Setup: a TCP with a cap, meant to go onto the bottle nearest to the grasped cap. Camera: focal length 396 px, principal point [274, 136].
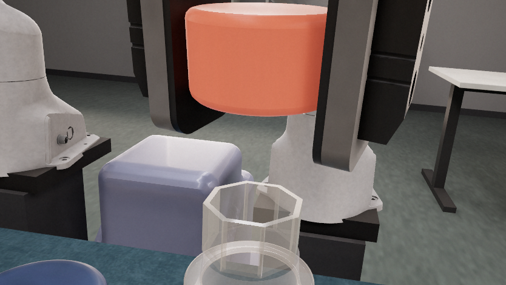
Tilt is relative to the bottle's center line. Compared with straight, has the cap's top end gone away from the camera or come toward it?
Toward
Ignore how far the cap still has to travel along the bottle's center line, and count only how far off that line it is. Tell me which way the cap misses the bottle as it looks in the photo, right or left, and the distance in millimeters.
Right, 1 millimeter
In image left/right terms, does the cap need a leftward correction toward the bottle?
Yes
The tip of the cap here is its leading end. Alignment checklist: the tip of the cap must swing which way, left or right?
left
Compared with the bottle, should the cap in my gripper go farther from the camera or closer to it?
It should go farther from the camera.
